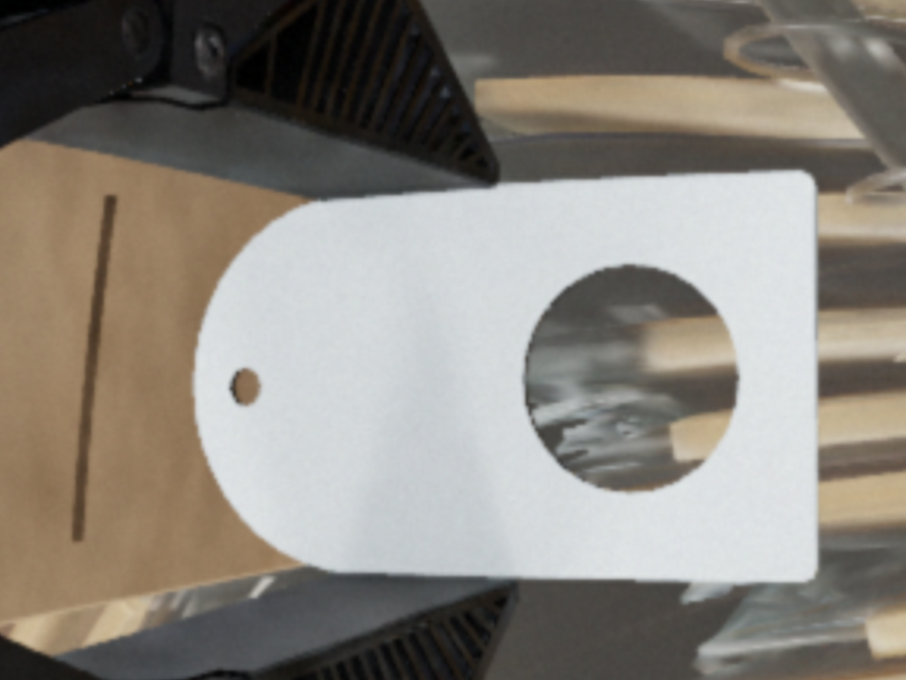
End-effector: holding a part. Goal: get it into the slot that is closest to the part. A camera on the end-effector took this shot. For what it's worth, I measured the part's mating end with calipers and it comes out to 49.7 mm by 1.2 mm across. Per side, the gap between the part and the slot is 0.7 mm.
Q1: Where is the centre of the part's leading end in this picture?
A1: [196, 388]
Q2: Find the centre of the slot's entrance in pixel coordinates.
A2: [90, 370]
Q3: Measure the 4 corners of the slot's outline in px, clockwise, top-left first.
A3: [105, 194], [117, 196], [83, 541], [71, 543]
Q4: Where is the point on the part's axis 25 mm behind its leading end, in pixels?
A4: [349, 384]
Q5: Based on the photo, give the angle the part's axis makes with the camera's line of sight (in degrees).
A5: 55.7
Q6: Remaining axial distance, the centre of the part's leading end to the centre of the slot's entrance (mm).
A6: 21.7 mm
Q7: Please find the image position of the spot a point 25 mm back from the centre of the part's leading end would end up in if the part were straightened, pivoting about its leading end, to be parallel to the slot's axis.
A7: [336, 415]
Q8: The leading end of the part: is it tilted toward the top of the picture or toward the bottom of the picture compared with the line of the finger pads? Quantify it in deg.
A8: 0.9° up
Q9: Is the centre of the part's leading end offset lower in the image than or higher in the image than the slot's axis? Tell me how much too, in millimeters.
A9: 0.2 mm higher
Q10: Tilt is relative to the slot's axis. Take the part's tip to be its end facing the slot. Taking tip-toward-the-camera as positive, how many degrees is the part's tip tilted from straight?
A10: 5.2 degrees
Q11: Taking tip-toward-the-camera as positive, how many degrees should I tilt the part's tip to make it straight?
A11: -5.2 degrees
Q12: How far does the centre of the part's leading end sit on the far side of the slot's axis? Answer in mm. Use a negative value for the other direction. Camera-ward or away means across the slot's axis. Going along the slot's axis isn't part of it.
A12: -0.3
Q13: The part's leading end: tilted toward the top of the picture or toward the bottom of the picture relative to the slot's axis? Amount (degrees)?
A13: 9.9° down
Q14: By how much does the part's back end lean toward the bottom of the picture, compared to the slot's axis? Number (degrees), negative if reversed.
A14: -9.9
